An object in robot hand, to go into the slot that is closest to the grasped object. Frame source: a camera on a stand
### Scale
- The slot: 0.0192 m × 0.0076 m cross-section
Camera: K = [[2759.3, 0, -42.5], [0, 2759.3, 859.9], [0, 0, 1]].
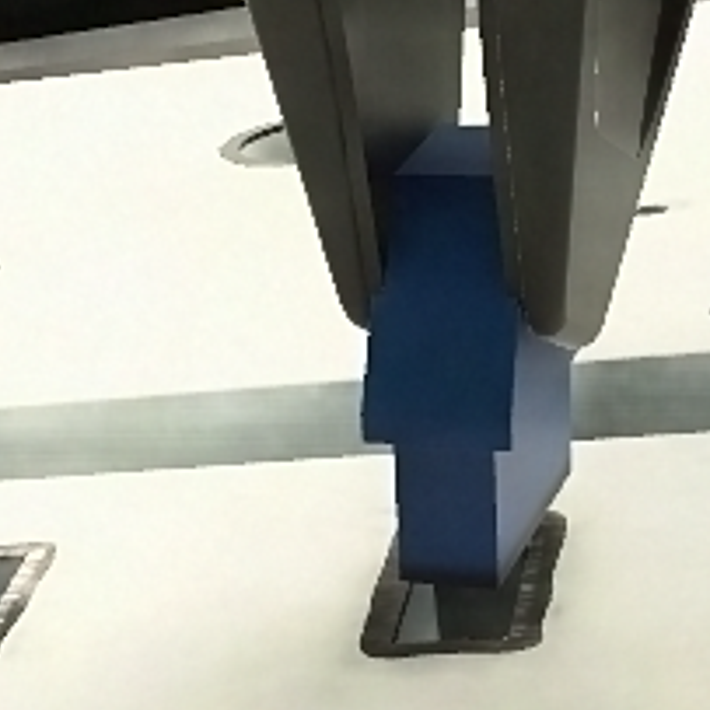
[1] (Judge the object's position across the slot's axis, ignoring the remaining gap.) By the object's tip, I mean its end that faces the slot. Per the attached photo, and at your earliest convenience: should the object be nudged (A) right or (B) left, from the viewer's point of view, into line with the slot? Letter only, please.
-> B
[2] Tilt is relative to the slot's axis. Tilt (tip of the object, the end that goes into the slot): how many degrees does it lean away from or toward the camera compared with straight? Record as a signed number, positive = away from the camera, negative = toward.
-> 3.3°
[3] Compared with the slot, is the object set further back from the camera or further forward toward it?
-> Further back
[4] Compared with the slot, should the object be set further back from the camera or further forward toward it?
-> Further forward
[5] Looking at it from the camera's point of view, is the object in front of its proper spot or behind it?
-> behind
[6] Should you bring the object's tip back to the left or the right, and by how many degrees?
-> The right, 3.0°
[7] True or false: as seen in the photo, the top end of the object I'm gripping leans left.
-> False
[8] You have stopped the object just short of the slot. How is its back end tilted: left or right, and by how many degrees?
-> Right, 3.0°
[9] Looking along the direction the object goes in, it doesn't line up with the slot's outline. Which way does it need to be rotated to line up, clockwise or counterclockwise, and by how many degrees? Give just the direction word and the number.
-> counterclockwise 10.4
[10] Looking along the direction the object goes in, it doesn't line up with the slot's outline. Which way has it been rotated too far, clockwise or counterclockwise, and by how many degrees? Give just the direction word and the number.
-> clockwise 10.4
